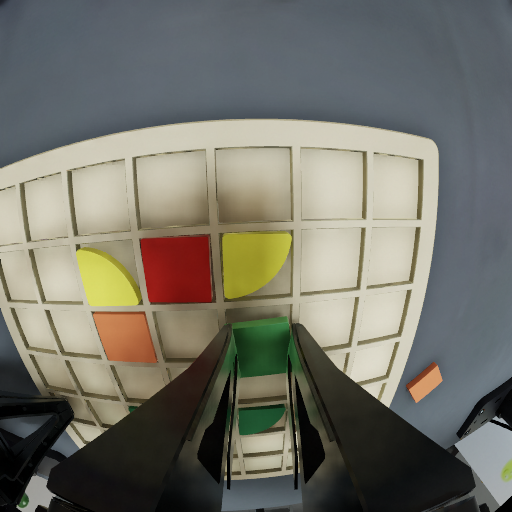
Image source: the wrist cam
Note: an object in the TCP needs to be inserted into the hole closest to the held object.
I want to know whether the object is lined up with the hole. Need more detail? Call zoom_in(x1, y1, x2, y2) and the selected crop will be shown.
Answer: zoom_in(200, 280, 320, 400)
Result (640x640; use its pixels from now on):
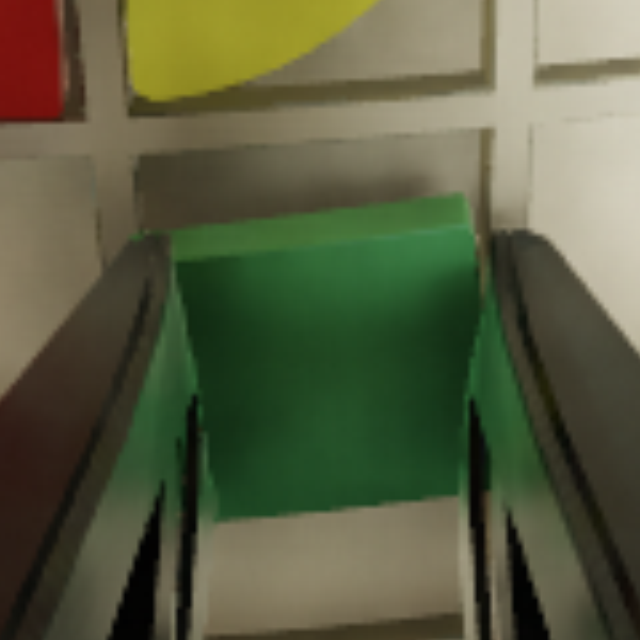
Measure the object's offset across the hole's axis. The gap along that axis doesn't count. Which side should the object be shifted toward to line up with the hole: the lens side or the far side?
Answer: the lens side
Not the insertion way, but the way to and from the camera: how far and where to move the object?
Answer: 3 mm closer to the camera
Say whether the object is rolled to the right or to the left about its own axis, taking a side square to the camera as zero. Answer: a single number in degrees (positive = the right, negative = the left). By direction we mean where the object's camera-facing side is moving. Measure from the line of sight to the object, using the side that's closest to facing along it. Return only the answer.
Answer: -8.9
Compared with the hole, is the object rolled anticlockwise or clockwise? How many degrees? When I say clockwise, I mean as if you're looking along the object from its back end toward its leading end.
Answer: anticlockwise, 7.0 deg
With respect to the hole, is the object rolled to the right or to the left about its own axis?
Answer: left
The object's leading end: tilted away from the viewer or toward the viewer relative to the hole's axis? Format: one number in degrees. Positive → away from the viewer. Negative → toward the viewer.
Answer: +1.8
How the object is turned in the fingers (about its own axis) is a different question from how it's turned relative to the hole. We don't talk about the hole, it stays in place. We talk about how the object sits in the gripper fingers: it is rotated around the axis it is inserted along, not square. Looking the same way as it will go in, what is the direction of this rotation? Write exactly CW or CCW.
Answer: CCW
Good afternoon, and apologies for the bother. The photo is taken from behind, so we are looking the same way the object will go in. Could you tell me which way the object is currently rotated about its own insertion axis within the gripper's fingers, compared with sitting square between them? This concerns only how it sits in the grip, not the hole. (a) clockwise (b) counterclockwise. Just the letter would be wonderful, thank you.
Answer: b
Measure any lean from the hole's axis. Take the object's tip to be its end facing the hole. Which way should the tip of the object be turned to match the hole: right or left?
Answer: Left
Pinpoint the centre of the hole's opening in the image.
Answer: (319, 292)
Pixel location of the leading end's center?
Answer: (319, 351)
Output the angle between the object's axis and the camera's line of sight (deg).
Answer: 35.6 deg
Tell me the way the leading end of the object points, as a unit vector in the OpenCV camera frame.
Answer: [0.02, -0.26, 0.96]
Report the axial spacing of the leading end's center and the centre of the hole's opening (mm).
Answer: 3 mm
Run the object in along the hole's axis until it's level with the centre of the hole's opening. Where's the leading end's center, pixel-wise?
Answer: (315, 326)
